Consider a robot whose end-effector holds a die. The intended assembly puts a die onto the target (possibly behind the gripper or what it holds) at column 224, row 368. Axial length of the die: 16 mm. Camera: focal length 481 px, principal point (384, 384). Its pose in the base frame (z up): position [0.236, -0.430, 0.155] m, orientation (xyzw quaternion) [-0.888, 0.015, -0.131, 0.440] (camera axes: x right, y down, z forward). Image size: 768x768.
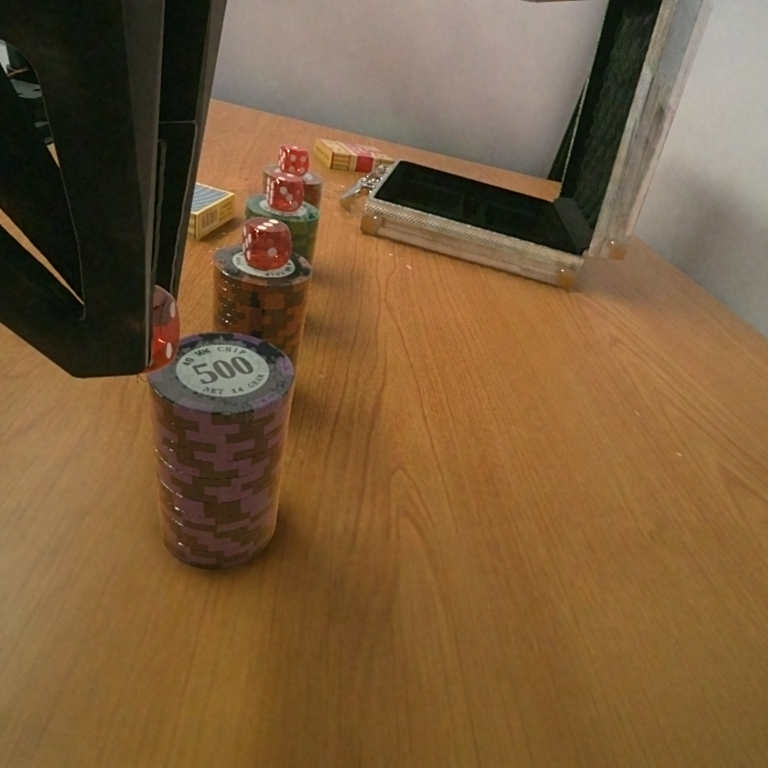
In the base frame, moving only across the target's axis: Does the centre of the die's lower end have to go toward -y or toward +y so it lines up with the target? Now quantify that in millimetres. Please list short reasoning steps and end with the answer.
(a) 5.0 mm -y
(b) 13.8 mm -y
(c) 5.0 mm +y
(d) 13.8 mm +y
Move to the right ≈ 19.9 mm, along [0.98, 0.18, 0.00]
Move away from the viewer ≈ 10.4 mm, along [-0.18, 0.98, 0.00]
y: 19.9 × 0.18 + 10.4 × 0.98 = 13.8 mm
Final answer: d

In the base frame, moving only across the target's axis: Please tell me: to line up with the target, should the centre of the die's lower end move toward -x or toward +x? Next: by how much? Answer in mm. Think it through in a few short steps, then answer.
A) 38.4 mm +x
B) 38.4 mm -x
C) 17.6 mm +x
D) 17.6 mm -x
Move to the right ≈ 19.9 mm, along [0.98, 0.18, 0.00]
Move away from the viewer ≈ 10.4 mm, along [-0.18, 0.98, 0.00]
x: 19.9 × 0.98 + 10.4 × -0.18 = 17.6 mm
Final answer: C

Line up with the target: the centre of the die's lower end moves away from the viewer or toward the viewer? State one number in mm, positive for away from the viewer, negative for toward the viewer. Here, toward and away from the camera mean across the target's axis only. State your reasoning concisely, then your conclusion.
Lower end at (141, 356), target at (224, 368)
Gap along the axis ≈ 11.7 mm
Pushed straight on, it lands at (144, 393)
Its miss has a component of 23.7 px toward the viewer
Scale that way ≈ 2.27 px/mm
Offset = 23.7 / 2.27 = 10.4 mm
Final answer: 10.4

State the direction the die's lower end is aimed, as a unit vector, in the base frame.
[0.10, 0.00, -1.00]

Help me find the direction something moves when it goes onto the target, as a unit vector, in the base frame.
[0.00, 0.00, -1.00]
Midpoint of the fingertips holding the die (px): (130, 344)
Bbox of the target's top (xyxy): [146, 330, 294, 414]
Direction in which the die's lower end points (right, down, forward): [-0.12, 0.79, 0.60]
